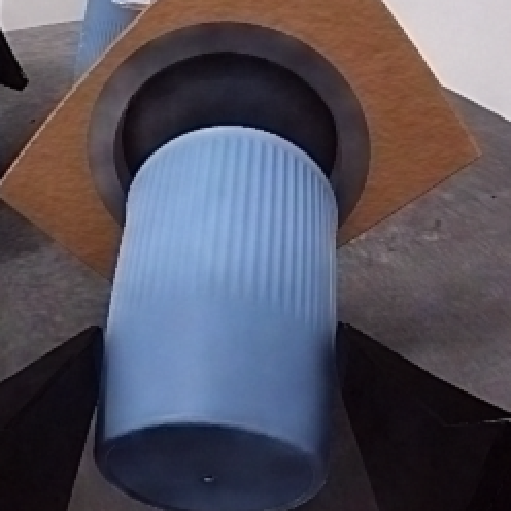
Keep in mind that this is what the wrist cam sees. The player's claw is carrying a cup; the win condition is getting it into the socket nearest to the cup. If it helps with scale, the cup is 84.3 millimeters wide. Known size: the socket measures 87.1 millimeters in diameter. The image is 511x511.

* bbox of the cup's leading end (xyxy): [127, 125, 337, 300]

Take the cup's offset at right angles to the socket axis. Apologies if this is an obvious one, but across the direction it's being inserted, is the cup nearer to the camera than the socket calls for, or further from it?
further
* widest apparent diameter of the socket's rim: 228 px
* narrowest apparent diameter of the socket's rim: 200 px
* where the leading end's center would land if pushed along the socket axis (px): (231, 216)

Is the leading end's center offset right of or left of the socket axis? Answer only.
right

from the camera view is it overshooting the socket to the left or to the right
to the right
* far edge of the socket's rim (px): (218, 253)
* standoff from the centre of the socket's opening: 5 mm
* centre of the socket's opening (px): (226, 164)
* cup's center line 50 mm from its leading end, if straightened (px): (223, 315)
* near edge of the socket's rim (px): (237, 52)
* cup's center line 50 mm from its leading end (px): (223, 313)
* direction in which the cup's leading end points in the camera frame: [0.04, -0.64, 0.76]

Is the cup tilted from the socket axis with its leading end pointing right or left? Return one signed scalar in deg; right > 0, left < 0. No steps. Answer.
0
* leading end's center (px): (231, 223)
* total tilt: 1°
